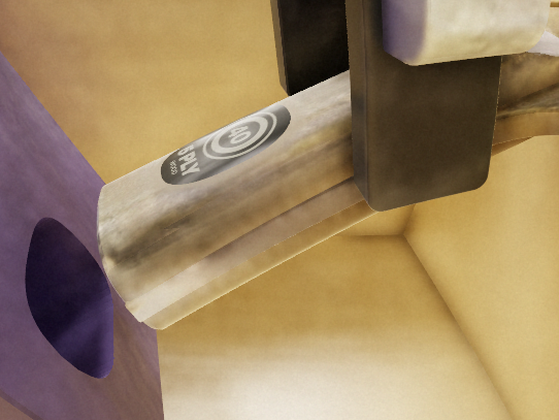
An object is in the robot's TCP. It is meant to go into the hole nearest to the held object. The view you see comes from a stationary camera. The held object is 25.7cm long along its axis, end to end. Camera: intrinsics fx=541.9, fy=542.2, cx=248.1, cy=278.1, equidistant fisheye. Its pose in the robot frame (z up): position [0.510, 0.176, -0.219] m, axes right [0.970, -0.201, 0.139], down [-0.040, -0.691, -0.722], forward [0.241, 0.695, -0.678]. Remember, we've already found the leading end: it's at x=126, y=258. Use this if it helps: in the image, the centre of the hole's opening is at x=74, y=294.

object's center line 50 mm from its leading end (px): x=351, y=146
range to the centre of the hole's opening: 11.6 cm
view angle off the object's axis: 70 degrees
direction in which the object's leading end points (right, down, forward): [-0.89, 0.42, 0.16]
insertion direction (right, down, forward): [-0.88, 0.44, 0.18]
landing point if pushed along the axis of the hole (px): x=73, y=287
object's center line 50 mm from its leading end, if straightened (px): x=350, y=141

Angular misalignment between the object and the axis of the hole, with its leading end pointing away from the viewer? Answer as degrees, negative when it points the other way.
-1

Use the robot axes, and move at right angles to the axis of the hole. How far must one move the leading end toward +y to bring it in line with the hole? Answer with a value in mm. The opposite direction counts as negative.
-1.7

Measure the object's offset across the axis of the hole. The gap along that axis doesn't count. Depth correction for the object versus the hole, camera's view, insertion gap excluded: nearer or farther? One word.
nearer

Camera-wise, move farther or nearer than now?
Nearer

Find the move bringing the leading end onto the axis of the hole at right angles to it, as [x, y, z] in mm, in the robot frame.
[0.2, -1.7, -0.3]

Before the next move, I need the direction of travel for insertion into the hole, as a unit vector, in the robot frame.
[-0.83, 0.00, -0.56]

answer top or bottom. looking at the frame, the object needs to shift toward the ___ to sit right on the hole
bottom

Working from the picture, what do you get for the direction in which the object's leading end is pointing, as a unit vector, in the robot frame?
[-0.85, 0.00, -0.53]
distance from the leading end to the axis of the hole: 1.7 mm
